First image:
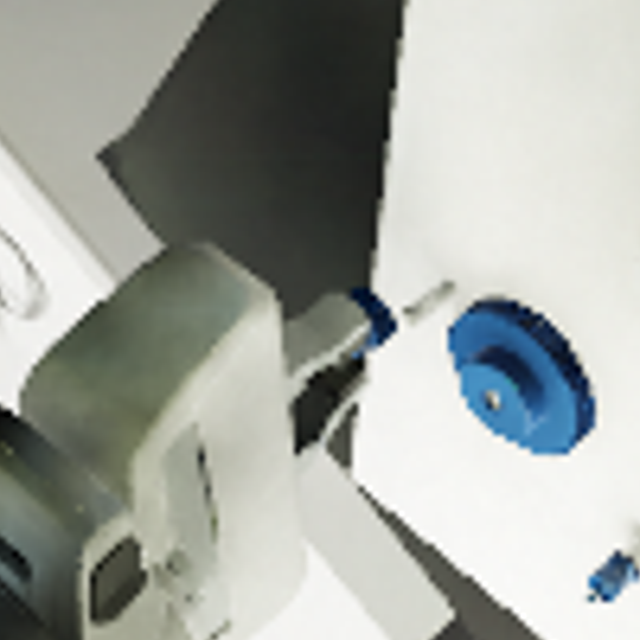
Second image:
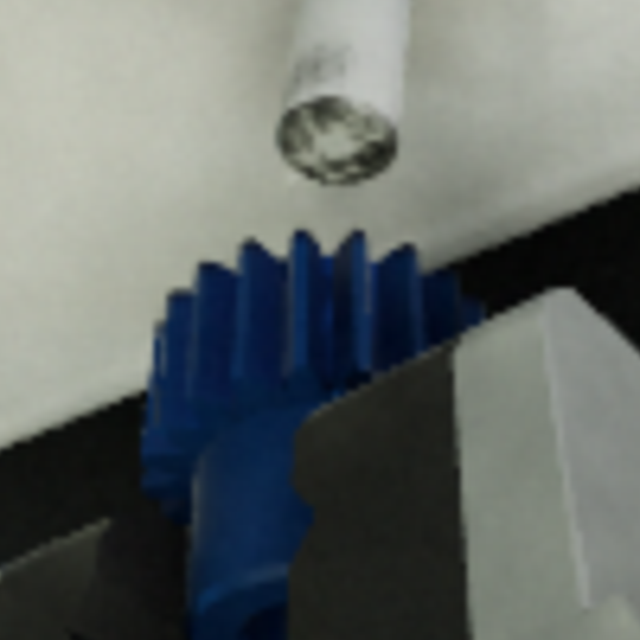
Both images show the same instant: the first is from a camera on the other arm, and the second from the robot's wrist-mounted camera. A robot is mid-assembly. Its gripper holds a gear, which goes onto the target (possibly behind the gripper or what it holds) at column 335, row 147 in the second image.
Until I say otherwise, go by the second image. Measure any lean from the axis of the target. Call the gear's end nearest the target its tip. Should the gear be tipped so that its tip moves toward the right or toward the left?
Its tip should move toward the right.
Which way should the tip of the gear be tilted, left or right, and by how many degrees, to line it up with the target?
Right, 5.5 degrees
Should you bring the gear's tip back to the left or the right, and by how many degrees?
The right, 5.5°
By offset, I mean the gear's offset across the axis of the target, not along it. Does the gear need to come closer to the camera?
Yes.
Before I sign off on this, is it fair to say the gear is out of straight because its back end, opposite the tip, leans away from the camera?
No
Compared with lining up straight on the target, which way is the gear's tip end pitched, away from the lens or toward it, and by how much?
Away from the lens, 6.5°
